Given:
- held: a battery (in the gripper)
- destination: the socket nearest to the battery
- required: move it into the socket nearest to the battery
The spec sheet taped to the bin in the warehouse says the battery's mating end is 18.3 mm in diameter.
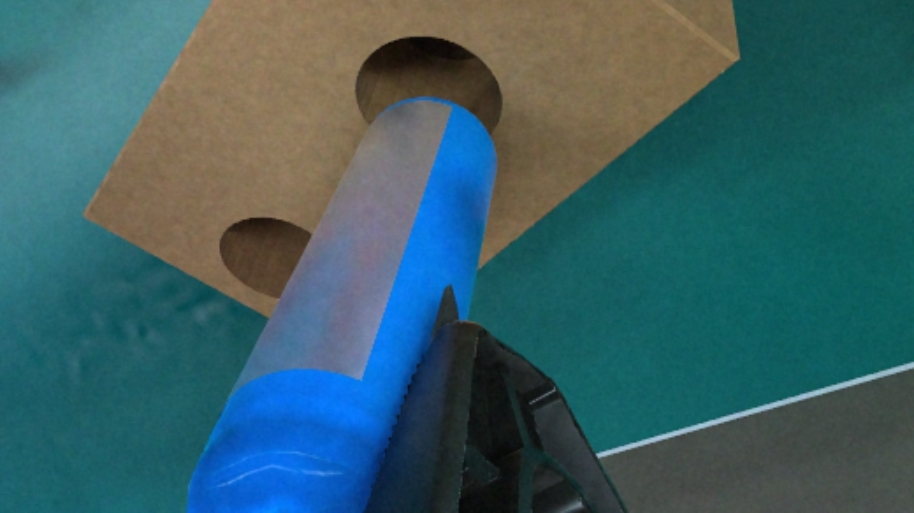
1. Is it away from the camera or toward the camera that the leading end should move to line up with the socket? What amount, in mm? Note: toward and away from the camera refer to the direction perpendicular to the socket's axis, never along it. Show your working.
Leading end at (429, 157), socket at (427, 99)
Gap along the axis ≈ 4.9 mm
Pushed straight in, it lands at (435, 134)
Its miss has a component of 31.8 px away from the camera
Scale that way ≈ 5.68 px/mm
Offset = 31.8 / 5.68 = 5.6 mm
So: toward, 5.6 mm
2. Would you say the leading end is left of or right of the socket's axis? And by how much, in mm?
right, 2.2 mm
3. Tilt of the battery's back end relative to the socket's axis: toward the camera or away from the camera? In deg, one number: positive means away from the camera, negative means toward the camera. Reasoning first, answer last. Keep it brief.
If it were straight, the battery would be seen about 42° from end-on
It's seen about 27° from end-on
Its back end leans 42 - 27 = 15° toward the camera, so its leading end points away from the camera
So: -15
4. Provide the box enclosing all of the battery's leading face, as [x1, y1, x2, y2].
[364, 94, 497, 215]
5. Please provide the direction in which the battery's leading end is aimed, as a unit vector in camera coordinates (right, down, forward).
[0.18, -0.47, 0.86]
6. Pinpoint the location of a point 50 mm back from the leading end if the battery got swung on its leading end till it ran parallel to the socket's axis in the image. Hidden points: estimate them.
(347, 494)
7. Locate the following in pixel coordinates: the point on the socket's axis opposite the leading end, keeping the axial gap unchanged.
(421, 122)
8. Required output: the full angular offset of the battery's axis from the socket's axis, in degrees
15°
